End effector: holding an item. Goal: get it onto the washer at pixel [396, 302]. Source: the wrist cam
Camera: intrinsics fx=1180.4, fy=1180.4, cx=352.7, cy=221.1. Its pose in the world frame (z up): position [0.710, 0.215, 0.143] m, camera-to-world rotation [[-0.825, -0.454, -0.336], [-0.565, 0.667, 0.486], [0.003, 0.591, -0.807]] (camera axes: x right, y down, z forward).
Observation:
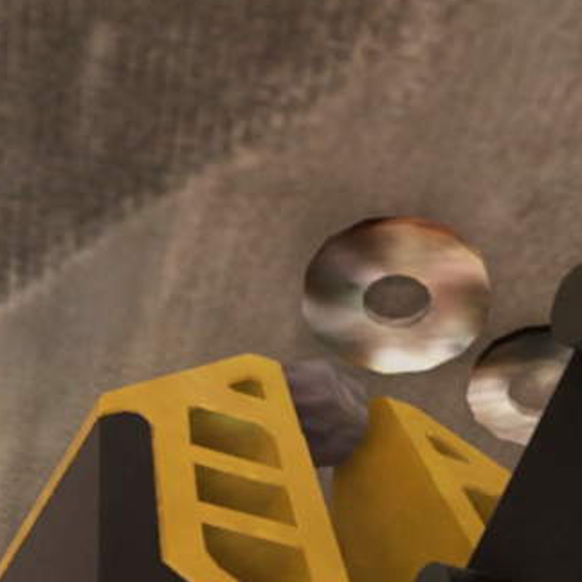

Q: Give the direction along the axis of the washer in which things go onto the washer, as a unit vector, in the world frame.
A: [0.00, 0.00, -1.00]
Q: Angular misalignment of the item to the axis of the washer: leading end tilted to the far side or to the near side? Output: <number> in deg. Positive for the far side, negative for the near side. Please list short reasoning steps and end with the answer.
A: If it were straight, the item would be seen about 45° from end-on
It's seen about 51° from end-on
Its back end leans 51 - 45 = 6° to the far side, so its leading end points to the near side
=> -6
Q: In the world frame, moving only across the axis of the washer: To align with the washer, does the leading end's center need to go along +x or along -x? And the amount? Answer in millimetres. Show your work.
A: Move right ≈ 13.7 mm, along [-0.82, -0.57, 0.00]
Move to the far side ≈ 0.3 mm, along [-0.57, 0.82, 0.00]
x: 13.7 × -0.82 + 0.3 × -0.57 = -11.4 mm
=> -x, 11.4 mm
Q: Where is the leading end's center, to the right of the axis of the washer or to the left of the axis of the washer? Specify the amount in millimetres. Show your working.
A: Leading end at x=304, y=396, washer at x=396, y=302
Gap along the axis ≈ 21.0 mm
Pushed straight on, it lands at x=308, y=300
Its miss has a component of 88.5 px left
Scale that way ≈ 6.46 px/mm
Offset = 88.5 / 6.46 = 13.7 mm
=> left, 13.7 mm
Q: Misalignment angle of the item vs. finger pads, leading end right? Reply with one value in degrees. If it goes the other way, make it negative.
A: 0
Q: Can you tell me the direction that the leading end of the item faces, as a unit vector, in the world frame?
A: [0.10, -0.06, -0.99]
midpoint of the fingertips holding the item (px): x=306, y=400
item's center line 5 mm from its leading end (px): x=305, y=425
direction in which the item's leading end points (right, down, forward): [-0.05, -0.68, 0.74]
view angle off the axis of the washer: 40 degrees
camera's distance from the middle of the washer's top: 18.3 cm
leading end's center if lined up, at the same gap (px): x=401, y=398
